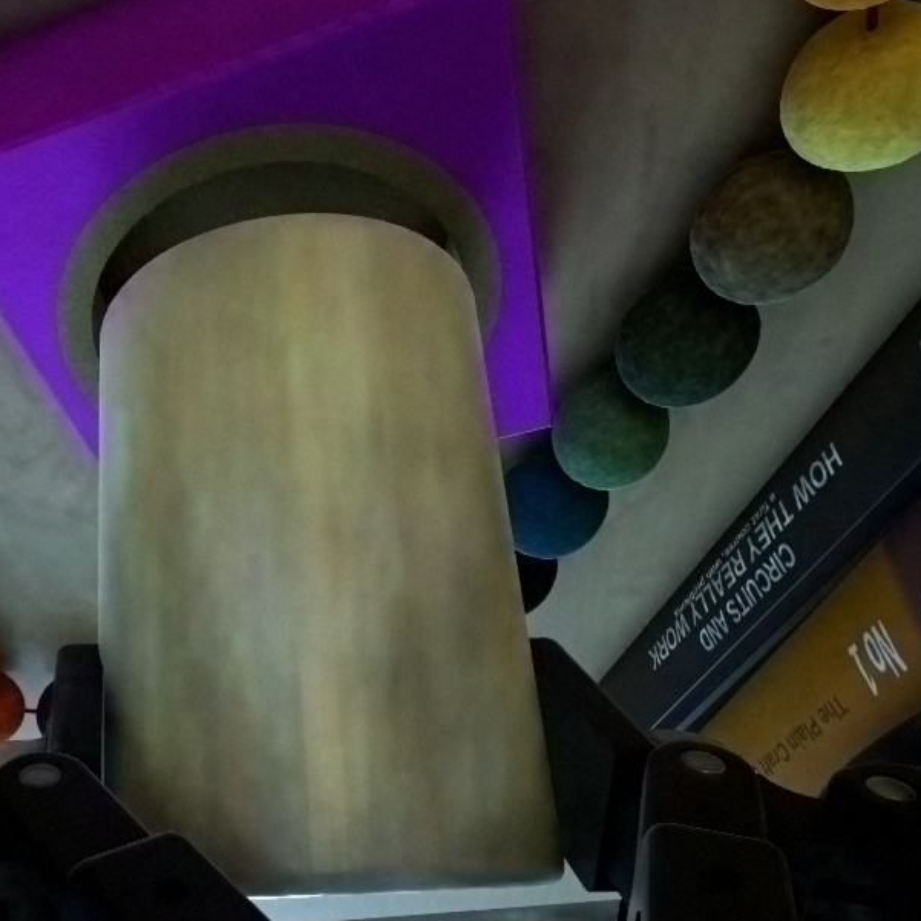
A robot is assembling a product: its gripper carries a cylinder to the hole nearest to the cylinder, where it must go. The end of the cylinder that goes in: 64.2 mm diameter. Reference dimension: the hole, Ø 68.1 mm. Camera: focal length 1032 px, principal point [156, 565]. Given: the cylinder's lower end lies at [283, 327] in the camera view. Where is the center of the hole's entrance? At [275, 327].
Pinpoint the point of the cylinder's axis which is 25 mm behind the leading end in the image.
[294, 458]
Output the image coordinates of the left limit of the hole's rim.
[94, 351]
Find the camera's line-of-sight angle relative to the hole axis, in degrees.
42
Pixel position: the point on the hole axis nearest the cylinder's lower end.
[279, 360]
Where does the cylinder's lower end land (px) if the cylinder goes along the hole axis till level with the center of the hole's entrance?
[279, 294]
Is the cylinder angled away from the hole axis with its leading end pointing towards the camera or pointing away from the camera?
Towards
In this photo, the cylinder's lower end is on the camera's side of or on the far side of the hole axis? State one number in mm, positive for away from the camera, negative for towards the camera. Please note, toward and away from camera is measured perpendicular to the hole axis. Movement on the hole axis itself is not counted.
-7
